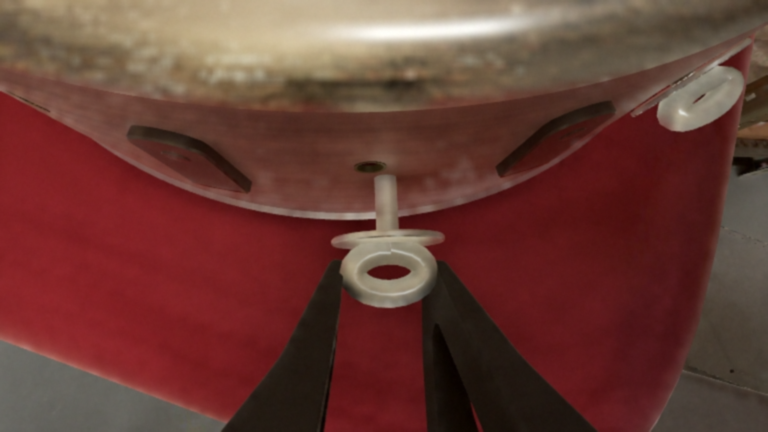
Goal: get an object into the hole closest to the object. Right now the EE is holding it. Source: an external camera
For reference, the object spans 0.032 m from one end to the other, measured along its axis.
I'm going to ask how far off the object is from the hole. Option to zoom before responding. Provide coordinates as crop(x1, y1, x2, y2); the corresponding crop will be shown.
crop(270, 120, 470, 320)
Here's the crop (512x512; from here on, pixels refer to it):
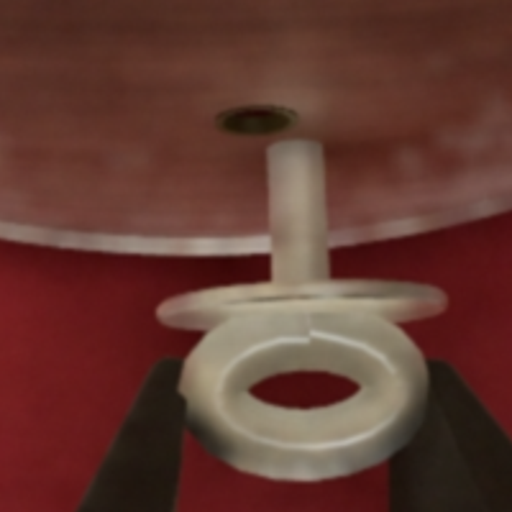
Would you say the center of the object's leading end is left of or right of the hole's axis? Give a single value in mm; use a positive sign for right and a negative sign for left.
3.6
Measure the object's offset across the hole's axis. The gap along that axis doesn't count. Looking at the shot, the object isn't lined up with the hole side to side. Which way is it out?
Right
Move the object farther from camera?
No
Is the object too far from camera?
Yes
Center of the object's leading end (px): [295, 148]
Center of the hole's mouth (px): [256, 123]
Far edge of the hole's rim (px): [257, 134]
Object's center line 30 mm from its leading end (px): [309, 462]
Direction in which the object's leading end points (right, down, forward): [-0.04, -0.98, 0.19]
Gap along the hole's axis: 1.3 mm
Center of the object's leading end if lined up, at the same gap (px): [257, 137]
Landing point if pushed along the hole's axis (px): [294, 135]
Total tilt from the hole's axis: 1°
